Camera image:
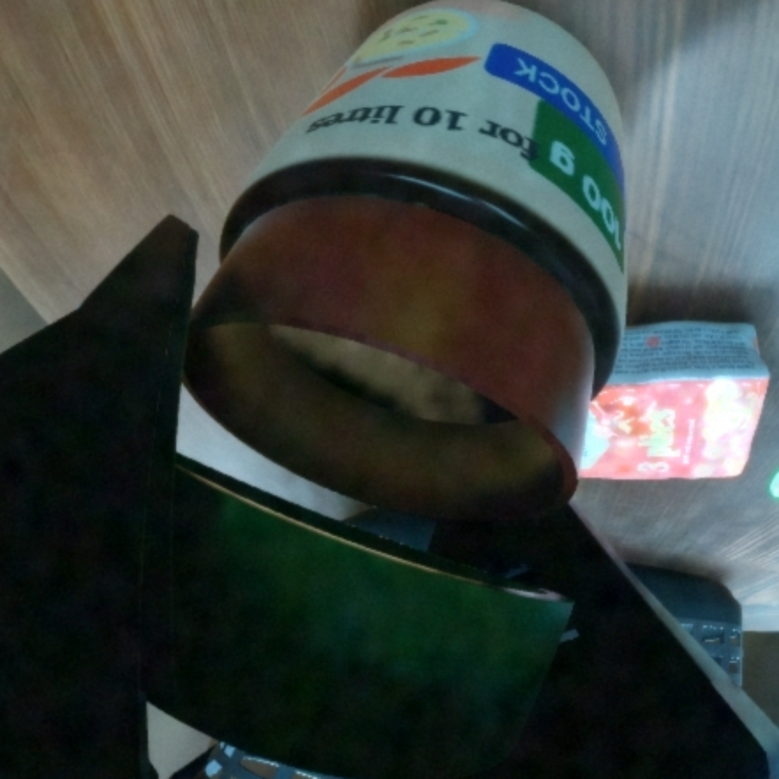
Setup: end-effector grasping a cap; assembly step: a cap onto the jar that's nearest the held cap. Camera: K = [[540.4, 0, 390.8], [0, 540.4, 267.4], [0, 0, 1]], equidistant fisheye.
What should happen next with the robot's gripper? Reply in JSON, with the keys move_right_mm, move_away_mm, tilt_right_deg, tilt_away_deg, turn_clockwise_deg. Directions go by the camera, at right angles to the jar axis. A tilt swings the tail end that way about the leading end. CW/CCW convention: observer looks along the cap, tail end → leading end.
{"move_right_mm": 0.3, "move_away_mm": -2.9, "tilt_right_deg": 0, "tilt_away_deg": -13, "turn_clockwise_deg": 0}
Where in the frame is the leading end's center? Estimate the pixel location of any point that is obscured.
(330, 522)
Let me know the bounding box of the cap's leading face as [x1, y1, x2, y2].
[97, 417, 574, 601]
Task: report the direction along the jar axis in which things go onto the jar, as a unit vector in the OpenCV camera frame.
[0.31, -0.72, 0.62]
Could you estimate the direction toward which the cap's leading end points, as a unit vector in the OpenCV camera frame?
[0.34, -0.83, 0.43]
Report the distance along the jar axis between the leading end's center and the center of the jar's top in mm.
11.0 mm
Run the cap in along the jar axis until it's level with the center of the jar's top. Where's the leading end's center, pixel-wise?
(357, 453)
